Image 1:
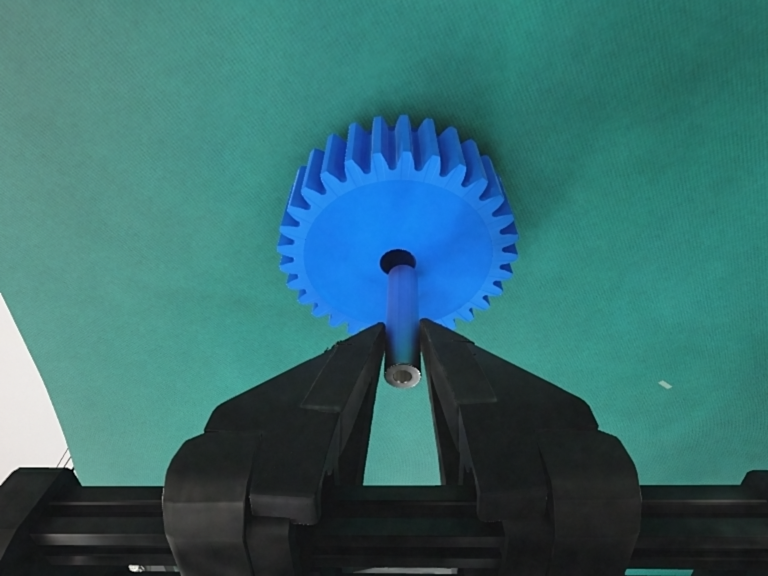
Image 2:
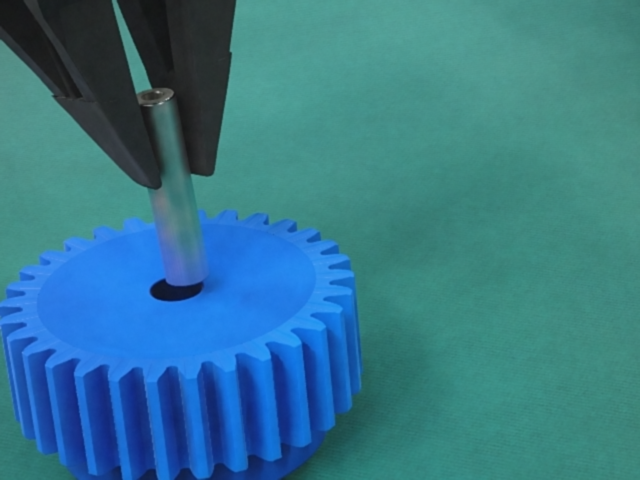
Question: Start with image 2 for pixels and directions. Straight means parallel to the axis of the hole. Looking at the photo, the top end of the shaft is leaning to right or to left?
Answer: left
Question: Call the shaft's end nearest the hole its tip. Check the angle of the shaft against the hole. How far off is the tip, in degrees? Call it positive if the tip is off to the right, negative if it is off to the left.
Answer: +4°
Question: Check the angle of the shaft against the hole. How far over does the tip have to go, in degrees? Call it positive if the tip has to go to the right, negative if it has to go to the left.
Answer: -4°
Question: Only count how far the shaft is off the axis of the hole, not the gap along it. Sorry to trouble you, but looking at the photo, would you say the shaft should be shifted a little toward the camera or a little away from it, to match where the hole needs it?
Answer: away
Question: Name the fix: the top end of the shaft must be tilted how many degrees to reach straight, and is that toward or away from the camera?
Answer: 3 degrees toward the camera
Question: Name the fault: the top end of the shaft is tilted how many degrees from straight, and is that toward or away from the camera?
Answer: 3 degrees away from the camera
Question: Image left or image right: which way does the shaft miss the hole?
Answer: Image right
